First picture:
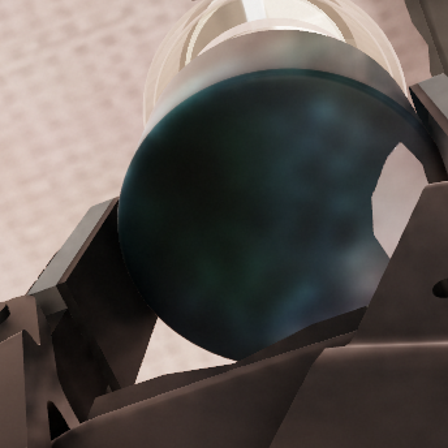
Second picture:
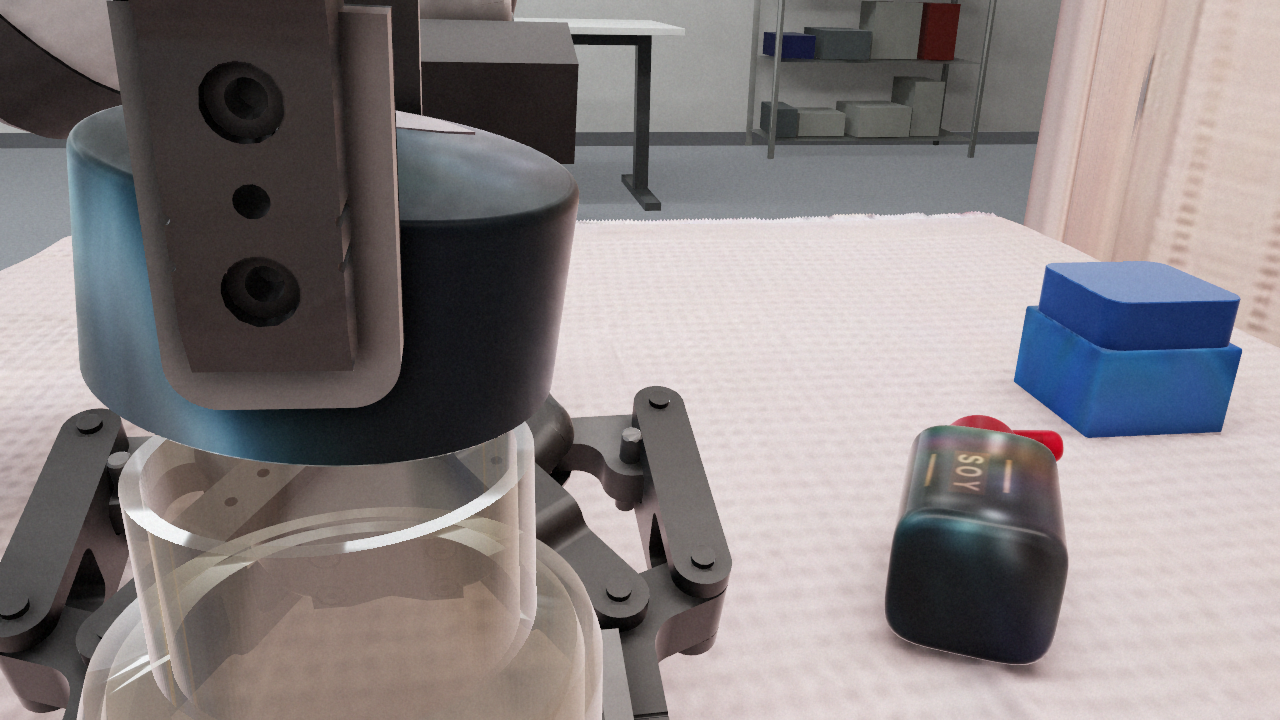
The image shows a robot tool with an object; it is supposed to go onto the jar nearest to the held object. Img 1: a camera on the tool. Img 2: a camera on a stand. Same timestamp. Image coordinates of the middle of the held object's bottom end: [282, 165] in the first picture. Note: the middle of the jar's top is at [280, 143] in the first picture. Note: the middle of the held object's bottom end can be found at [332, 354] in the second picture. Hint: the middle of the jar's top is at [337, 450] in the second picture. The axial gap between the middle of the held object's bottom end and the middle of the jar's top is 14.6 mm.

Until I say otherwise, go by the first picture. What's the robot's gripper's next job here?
Swing the object's rear end 8 degrees nearer to the camera, pivoting on its leading end. Move the object 1 mm nearer to the camera. Then guide it straight on.
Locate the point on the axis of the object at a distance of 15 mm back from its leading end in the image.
[284, 198]
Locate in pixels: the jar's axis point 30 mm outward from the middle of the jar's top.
[286, 184]
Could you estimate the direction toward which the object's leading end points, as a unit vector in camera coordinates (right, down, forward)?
[-0.01, -0.35, 0.94]
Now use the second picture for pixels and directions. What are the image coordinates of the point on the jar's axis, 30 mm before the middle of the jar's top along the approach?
[316, 243]
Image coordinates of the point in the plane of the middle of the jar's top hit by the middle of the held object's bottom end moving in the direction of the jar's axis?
[341, 451]
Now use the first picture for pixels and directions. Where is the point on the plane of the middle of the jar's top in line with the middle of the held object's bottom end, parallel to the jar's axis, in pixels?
[279, 147]
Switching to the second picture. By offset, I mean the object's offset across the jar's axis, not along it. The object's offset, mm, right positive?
1 mm
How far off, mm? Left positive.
-1 mm
